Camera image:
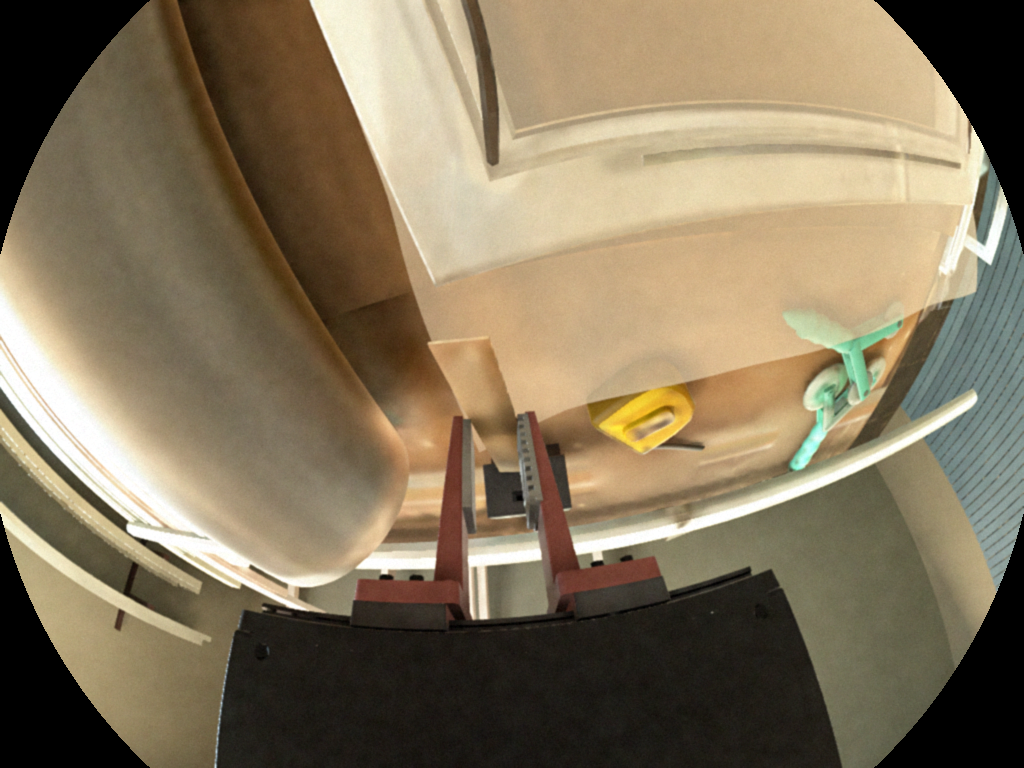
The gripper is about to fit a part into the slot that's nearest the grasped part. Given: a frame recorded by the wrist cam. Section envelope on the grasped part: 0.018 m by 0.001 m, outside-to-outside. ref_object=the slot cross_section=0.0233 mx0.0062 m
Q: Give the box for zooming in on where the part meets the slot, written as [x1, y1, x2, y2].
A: [450, 390, 580, 520]
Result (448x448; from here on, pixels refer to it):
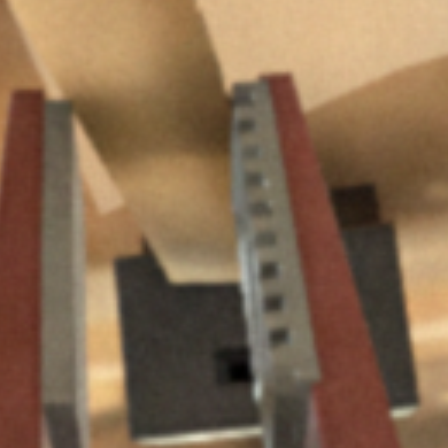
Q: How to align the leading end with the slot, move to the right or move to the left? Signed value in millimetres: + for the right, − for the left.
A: 6.4
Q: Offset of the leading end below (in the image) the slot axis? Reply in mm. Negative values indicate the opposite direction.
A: -10.2
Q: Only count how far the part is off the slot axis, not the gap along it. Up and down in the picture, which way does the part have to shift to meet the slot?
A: Down
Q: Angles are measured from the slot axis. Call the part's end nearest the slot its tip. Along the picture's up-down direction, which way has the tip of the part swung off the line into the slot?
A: Downward
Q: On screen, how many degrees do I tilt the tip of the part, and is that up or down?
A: 12°, up
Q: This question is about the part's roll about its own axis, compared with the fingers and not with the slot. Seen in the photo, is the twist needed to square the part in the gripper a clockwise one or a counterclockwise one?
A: It's a counterclockwise twist.
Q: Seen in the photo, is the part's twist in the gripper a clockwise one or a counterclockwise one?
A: It's a clockwise twist.
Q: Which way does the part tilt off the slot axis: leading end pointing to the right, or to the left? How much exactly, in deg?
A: Right, 4°
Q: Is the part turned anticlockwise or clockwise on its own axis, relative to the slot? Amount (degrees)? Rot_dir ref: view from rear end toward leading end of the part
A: Clockwise, 7°
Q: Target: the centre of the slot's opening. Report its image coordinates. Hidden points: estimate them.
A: x=281, y=360
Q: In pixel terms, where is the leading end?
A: x=230, y=278
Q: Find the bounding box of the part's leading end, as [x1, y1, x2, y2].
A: [172, 273, 290, 282]
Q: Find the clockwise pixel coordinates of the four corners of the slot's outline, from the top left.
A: x=212, y=350, x=347, y=333, x=351, y=369, x=216, y=385
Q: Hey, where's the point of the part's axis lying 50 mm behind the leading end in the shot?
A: x=162, y=130
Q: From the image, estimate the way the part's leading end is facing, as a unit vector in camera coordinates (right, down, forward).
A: [0.17, 0.55, 0.82]
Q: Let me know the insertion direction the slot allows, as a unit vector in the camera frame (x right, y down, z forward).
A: [0.09, 0.37, 0.92]
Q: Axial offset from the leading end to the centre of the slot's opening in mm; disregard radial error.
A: Hard to tell from nearly end-on: probably 16 to 39 mm. A side view would help.
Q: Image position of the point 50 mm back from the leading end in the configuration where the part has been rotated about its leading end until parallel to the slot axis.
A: x=194, y=213
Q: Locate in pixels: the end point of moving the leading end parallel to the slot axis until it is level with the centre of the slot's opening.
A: x=244, y=302
